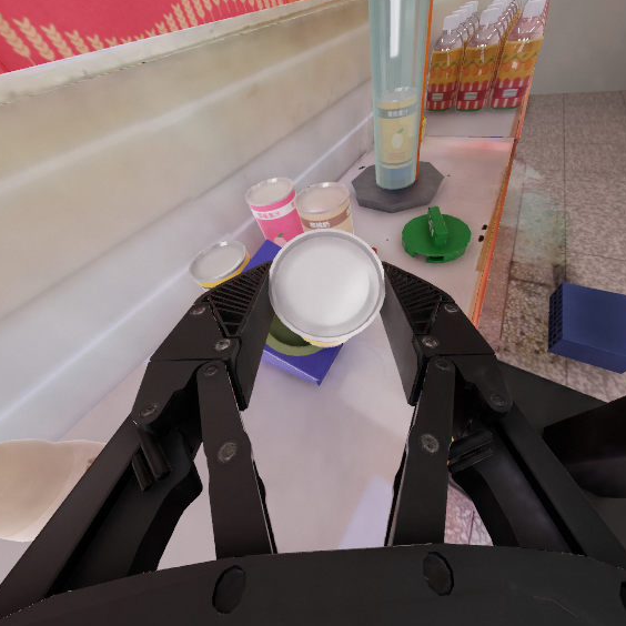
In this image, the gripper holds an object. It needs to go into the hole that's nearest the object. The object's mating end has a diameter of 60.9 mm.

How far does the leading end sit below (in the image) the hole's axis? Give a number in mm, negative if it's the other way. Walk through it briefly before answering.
Leading end at [326, 312], hole at [299, 310]
Gap along the axis ≈ 5.9 mm
Pushed straight in, it lands at [325, 314]
Its miss has a component of 2.7 px down in the image
Scale that way ≈ 1.08 px/mm
Offset = 2.7 / 1.08 = 2.5 mm
So: 2.5

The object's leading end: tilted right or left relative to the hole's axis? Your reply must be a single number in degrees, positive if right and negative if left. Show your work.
Leading end at [326, 312]
50 mm back along its center line: [327, 300]
If it were straight, that would be at [338, 296]
The difference has a component of 11.4 px left
At about 1.41 px/mm, that's 11.4 / 1.41 = 8.1 mm
Its tail end leans asin(8.1 / 50) = 9° that way, so its leading end points right
So: 9

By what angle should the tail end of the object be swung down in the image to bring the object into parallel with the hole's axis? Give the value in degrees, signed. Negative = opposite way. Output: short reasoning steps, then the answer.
Leading end at [326, 312]
50 mm back along its center line: [327, 300]
If it were straight, that would be at [338, 296]
The difference has a component of 3.8 px down in the image
At about 1.38 px/mm, that's 3.8 / 1.38 = 2.8 mm
Its tail end leans asin(2.8 / 50) = 3° that way, so its leading end points up in the image
So: -3

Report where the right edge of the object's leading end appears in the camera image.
[361, 313]

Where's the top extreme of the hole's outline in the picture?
[301, 276]

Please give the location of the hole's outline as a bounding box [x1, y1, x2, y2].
[261, 276, 334, 346]

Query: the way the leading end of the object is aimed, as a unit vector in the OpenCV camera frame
[-0.05, 0.25, 0.97]

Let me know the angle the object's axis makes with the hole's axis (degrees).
10°
